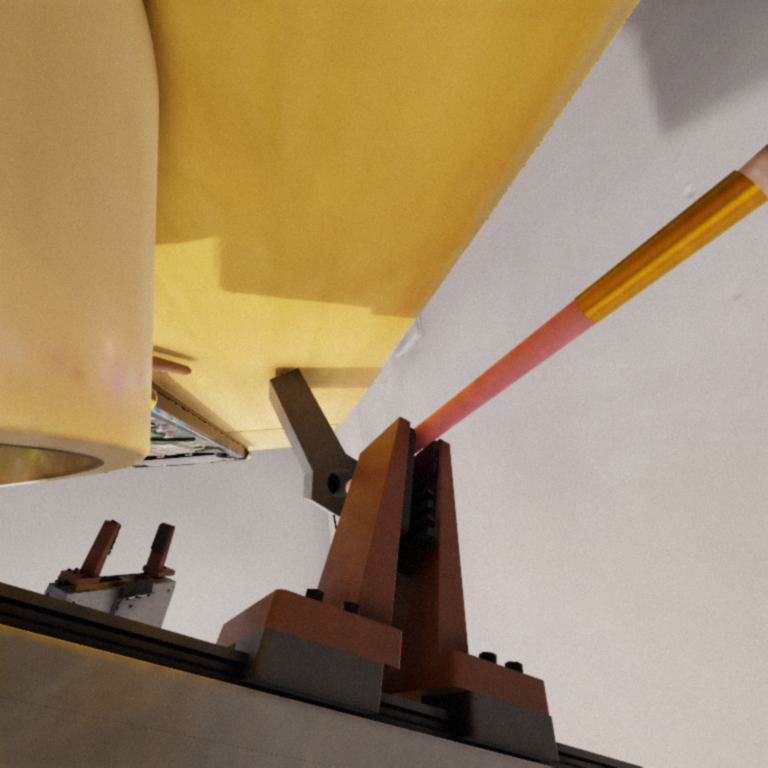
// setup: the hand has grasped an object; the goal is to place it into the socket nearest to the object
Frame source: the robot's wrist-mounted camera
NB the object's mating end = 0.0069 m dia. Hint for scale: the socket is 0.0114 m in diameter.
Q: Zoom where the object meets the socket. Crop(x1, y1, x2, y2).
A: crop(310, 440, 410, 540)
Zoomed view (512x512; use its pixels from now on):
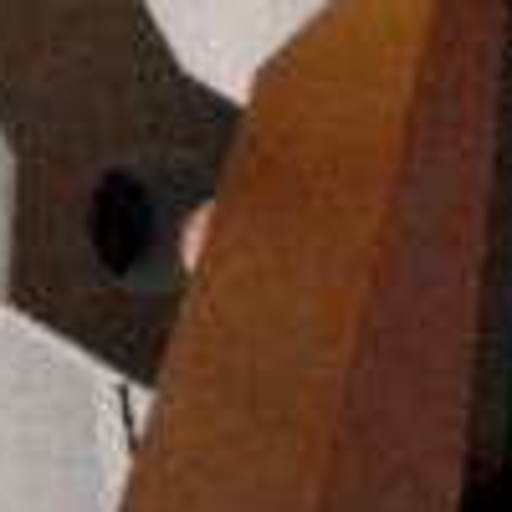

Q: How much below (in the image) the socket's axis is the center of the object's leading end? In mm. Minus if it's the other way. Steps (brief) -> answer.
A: Leading end at (206, 257), socket at (155, 219)
Gap along the axis ≈ 5.7 mm
Pushed straight in, it lands at (192, 256)
Its miss has a component of 37.4 px toward the bottom of the picture
Scale that way ≈ 12.11 px/mm
Offset = 37.4 / 12.11 = 3.1 mm
So: 3.1
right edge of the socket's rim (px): (221, 219)
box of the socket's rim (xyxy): [88, 151, 220, 288]
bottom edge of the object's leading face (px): (212, 293)
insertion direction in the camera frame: [-0.30, 0.26, 0.92]
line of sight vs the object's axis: 35 deg
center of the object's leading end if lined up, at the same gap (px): (168, 218)
